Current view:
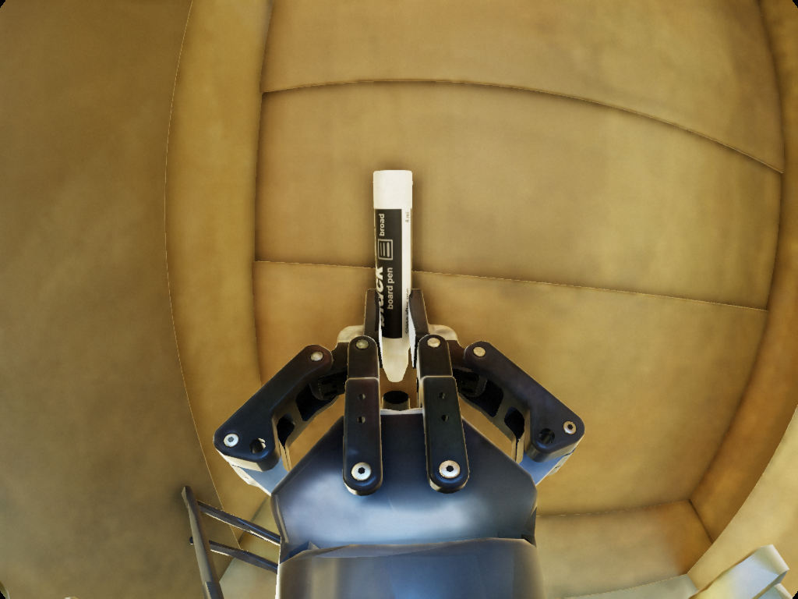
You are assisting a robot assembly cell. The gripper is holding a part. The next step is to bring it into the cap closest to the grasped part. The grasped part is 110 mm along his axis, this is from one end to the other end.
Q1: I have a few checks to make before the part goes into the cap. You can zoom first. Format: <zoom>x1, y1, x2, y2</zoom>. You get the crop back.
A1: <zoom>320, 290, 470, 440</zoom>
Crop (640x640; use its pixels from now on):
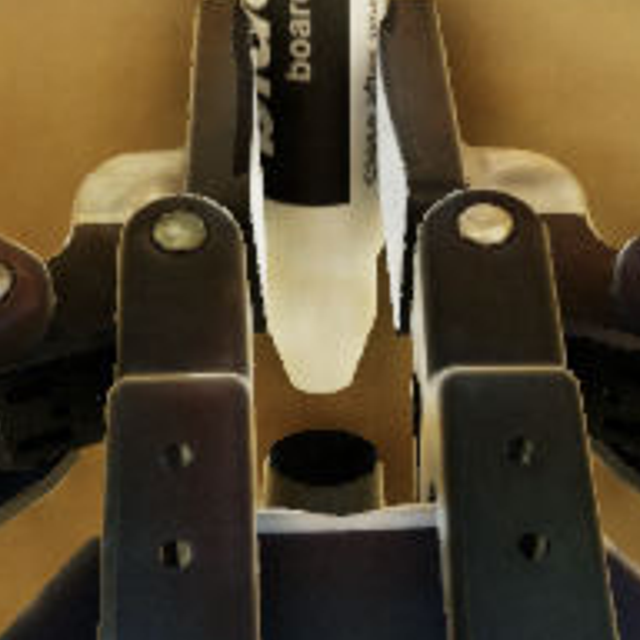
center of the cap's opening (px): [323, 458]
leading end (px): [320, 377]
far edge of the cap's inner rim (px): [323, 431]
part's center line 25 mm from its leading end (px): [318, 204]
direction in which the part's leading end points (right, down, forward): [0.01, 0.95, 0.31]
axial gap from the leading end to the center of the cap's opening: 11 mm
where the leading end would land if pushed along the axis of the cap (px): [320, 451]

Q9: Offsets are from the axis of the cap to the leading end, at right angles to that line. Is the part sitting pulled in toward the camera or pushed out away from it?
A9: Pushed out away from the camera, 2 mm.

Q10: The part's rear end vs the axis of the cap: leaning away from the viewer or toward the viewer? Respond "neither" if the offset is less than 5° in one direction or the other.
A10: neither

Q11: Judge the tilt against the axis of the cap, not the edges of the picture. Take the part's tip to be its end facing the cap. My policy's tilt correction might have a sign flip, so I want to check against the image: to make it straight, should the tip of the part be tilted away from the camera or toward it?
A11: The tip should be tilted toward the camera.

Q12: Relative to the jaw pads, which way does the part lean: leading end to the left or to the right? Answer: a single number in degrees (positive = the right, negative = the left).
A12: 0

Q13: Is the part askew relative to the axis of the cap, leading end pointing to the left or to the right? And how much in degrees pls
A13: 1° right

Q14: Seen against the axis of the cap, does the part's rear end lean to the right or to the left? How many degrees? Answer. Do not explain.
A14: 1° left

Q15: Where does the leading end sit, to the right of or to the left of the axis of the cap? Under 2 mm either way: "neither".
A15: neither
